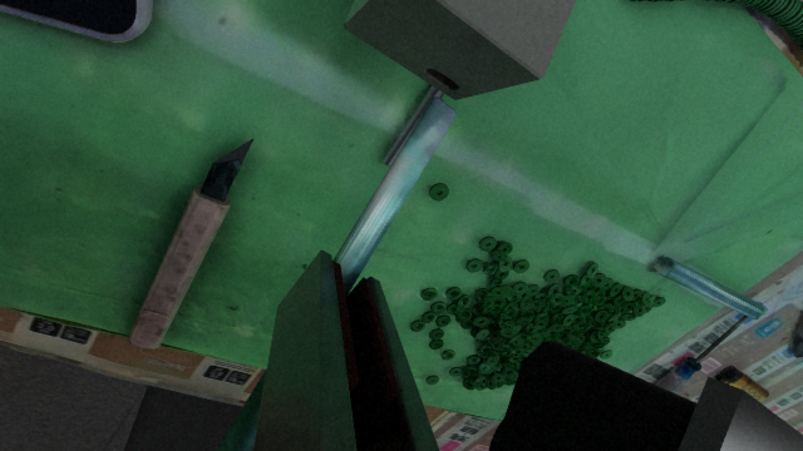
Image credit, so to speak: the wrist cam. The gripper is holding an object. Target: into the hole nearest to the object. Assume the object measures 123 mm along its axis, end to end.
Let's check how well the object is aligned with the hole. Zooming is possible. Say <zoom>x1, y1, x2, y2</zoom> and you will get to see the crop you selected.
<zoom>330, 40, 540, 250</zoom>
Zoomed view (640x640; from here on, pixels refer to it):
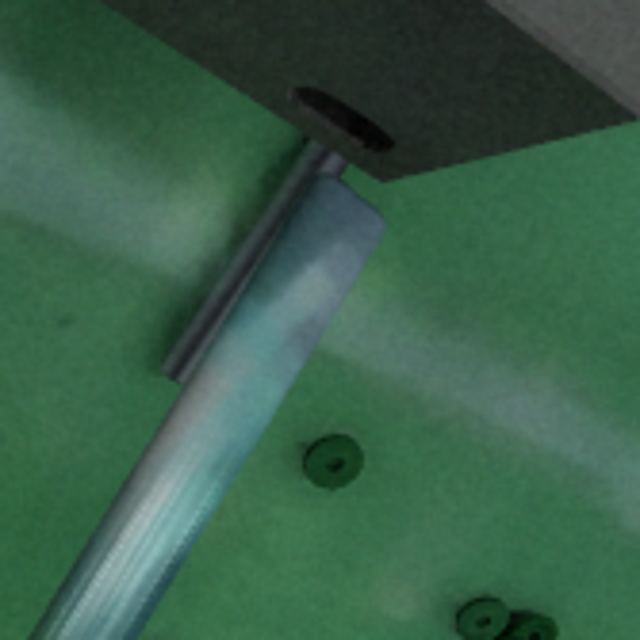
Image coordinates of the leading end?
(352, 197)
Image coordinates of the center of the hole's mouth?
(340, 119)
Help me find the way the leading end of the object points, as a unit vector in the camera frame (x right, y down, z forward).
[0.52, -0.85, 0.04]
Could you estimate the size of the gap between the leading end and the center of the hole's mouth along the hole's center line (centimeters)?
0.62
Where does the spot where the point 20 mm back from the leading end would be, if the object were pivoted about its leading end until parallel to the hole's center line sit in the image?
(270, 388)
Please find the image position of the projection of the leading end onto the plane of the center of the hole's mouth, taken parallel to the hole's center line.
(378, 138)
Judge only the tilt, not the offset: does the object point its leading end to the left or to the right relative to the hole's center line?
Right
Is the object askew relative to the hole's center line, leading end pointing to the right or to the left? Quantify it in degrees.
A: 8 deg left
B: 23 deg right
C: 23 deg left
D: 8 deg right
D
